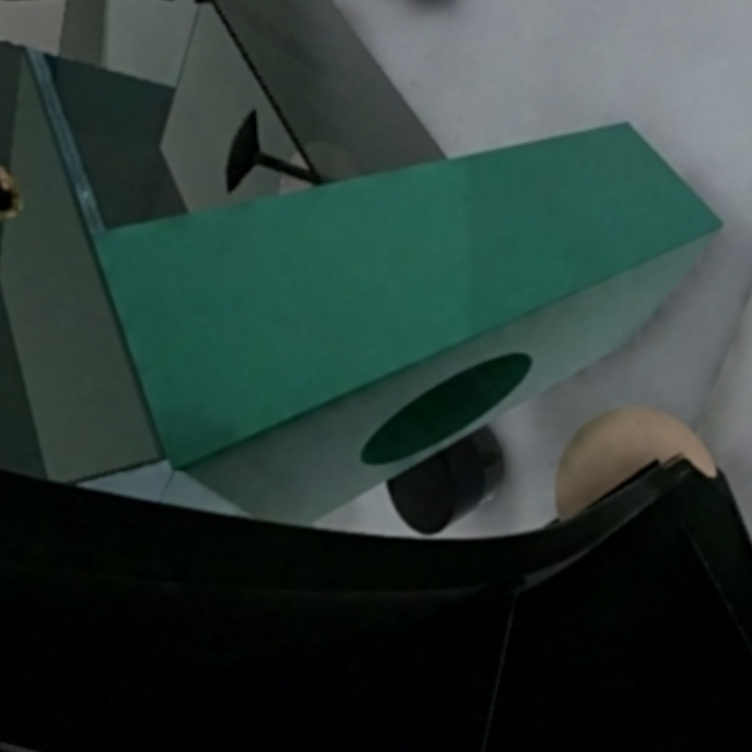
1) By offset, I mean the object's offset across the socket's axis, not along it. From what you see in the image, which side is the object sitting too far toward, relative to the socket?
The right

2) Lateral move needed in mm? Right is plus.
-26.7 mm

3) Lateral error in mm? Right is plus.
26.7 mm

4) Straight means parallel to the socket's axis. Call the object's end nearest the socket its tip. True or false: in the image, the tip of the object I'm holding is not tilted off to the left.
True

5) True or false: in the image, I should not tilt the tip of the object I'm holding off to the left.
False

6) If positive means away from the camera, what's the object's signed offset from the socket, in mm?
+9.7 mm
